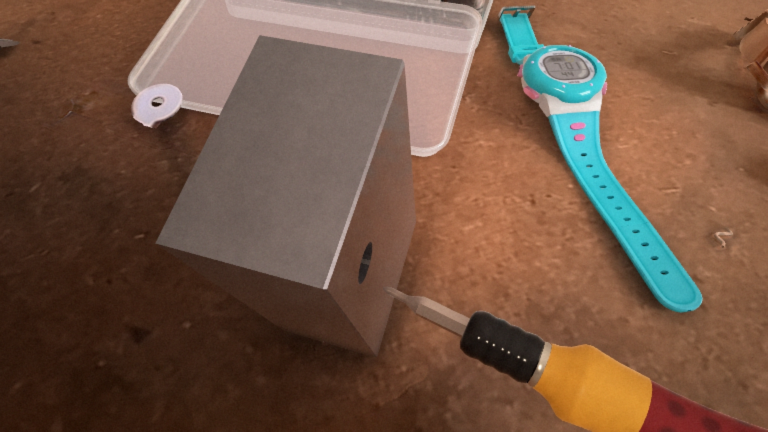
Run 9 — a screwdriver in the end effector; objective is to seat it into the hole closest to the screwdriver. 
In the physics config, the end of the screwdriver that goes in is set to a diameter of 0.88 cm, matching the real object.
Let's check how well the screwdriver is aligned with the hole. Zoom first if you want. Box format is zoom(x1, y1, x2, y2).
zoom(300, 110, 580, 390)
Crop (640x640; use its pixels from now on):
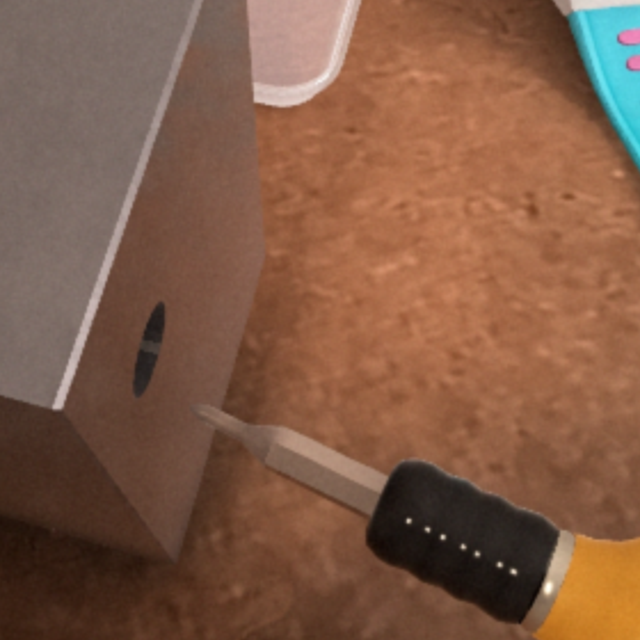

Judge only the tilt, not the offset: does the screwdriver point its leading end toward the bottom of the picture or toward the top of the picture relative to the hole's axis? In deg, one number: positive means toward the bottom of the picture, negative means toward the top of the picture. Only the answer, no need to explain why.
-10.8

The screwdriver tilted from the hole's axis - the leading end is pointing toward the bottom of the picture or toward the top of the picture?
Up

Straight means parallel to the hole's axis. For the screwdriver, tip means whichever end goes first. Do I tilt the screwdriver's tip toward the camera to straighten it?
Yes.

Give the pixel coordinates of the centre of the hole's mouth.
(149, 349)

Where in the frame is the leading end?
(190, 406)

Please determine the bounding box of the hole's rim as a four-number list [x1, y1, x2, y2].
[133, 301, 165, 398]

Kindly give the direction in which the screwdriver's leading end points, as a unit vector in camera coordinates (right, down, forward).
[-0.88, -0.39, 0.26]

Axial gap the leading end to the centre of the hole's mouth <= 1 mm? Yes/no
No

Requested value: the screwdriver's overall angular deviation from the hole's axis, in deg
11.2°
